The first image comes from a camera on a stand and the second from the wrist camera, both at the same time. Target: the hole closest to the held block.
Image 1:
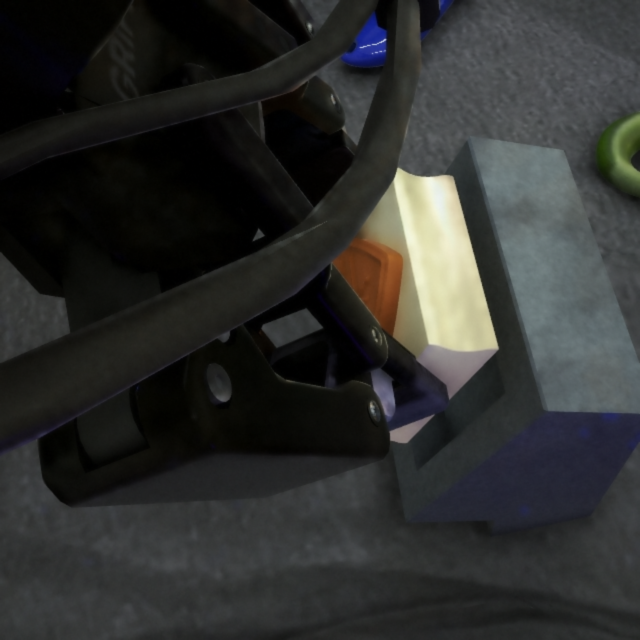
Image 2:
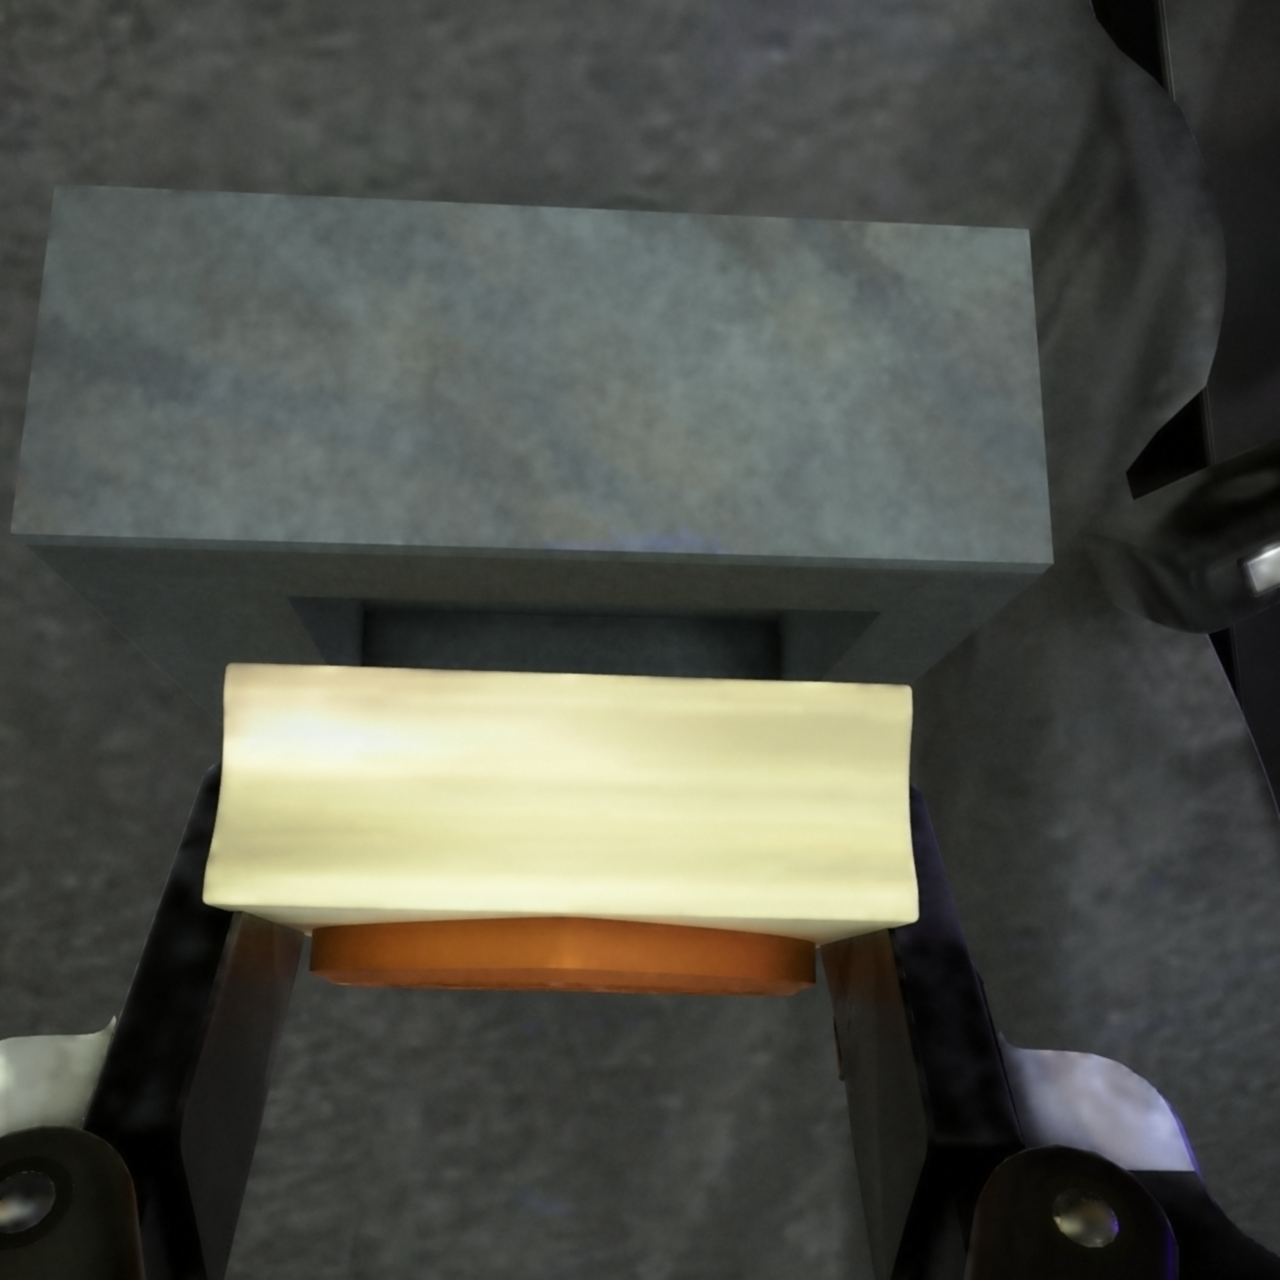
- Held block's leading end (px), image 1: (429, 313)
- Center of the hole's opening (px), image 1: (437, 349)
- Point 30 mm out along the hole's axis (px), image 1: (338, 344)
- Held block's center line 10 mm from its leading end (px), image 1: (395, 310)
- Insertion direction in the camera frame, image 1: [0.94, 0.06, 0.34]
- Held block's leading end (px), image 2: (571, 738)
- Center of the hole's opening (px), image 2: (579, 672)
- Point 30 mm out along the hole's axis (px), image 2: (574, 963)
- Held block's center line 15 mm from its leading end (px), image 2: (565, 903)
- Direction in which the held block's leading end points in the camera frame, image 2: [0.02, -0.96, 0.26]
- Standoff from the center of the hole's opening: 10.2 mm
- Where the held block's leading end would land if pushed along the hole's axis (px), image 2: (573, 630)
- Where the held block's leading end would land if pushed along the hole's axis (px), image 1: (464, 315)

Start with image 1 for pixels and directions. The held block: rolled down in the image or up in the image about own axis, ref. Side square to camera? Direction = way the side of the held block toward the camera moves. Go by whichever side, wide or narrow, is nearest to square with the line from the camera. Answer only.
Up

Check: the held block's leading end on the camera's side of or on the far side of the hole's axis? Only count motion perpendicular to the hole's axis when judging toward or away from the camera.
Camera's side

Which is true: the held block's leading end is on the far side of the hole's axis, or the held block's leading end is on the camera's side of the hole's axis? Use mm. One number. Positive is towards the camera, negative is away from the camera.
13.7

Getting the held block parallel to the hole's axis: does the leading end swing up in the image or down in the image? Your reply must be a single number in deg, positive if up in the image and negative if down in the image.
1

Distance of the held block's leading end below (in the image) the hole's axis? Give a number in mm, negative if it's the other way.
-9.6

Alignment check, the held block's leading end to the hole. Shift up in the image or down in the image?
Down

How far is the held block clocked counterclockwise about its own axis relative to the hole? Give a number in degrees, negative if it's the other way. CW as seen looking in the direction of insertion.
1

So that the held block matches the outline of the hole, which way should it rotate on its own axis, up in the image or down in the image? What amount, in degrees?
Down, 1 degree
